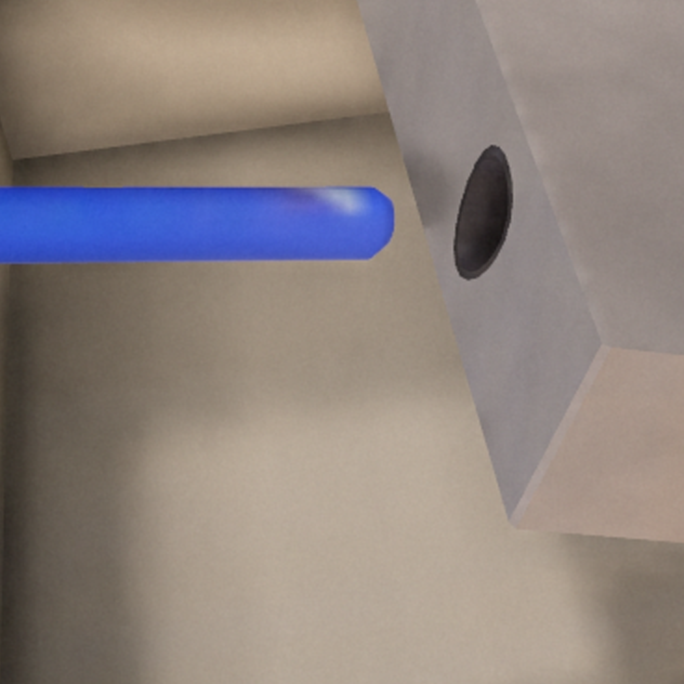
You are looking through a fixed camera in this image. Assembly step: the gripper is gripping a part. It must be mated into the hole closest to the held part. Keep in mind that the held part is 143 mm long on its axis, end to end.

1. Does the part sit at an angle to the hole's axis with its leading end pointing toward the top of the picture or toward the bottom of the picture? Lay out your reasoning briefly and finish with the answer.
Leading end at (391, 224)
20 mm back along its center line: (177, 225)
If it were straight, that would be at (181, 197)
The difference has a component of 28.3 px toward the bottom of the picture
At about 11.22 px/mm, that's 28.3 / 11.22 = 2.5 mm
Its back end leans asin(2.5 / 20) = 7° that way, so its leading end points toward the top of the picture
=> up
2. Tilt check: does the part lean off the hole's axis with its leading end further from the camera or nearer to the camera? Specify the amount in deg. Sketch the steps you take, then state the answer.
If it were straight, the part would be seen about 70° from end-on
It's seen about 73° from end-on
Its back end leans 73 - 70 = 3° further from the camera, so its leading end points nearer to the camera
=> 3° nearer
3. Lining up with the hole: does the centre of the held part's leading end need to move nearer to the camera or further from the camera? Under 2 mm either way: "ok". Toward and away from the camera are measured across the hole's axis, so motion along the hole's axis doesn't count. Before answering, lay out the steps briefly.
Leading end at (391, 224), hole at (481, 218)
Gap along the axis ≈ 10.3 mm
Pushed straight in, it lands at (495, 237)
Its miss has a component of 15.5 px nearer to the camera
Scale that way ≈ 4.05 px/mm
Offset = 15.5 / 4.05 = 3.8 mm
=> further
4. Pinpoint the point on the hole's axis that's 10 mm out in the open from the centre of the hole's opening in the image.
(383, 205)
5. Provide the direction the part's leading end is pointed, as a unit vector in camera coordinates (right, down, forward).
[0.97, -0.01, 0.23]
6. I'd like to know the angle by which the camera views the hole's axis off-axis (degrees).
68
